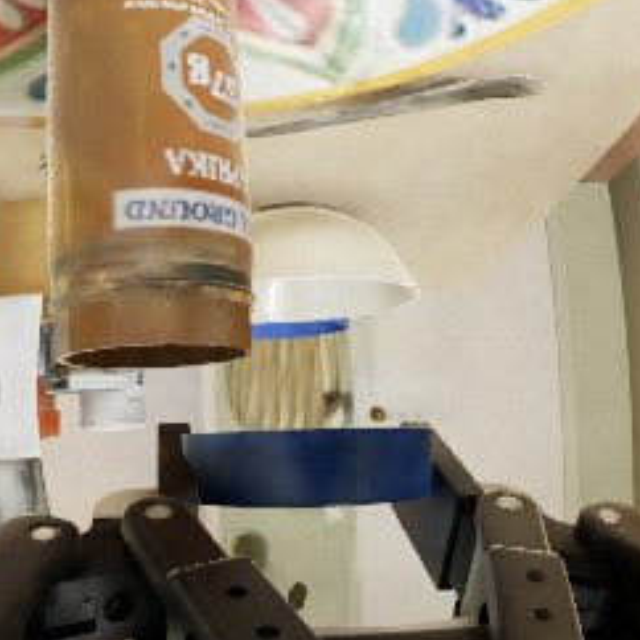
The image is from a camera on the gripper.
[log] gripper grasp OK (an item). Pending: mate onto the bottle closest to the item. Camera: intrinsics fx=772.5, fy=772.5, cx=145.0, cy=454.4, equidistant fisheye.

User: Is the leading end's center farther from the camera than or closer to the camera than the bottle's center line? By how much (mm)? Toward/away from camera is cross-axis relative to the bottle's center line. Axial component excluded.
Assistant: Unclear from this view: somewhere between 20 mm closer and 2 mm closer. I'd look again from closer, or from another side.
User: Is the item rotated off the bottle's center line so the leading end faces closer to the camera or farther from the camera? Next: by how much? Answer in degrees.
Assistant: 0°
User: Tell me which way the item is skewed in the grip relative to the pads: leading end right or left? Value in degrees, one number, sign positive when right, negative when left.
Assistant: -1
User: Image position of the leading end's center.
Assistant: (306, 430)
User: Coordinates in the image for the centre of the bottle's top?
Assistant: (154, 358)
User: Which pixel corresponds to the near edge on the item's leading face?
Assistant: (321, 428)
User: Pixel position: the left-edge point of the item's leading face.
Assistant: (181, 434)
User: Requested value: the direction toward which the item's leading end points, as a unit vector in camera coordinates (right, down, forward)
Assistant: [-0.03, -1.00, -0.01]
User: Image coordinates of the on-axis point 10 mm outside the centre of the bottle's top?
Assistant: (156, 403)
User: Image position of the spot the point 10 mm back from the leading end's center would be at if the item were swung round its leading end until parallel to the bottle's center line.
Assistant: (308, 480)
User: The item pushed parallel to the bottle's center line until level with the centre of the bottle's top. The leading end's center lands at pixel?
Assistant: (302, 344)
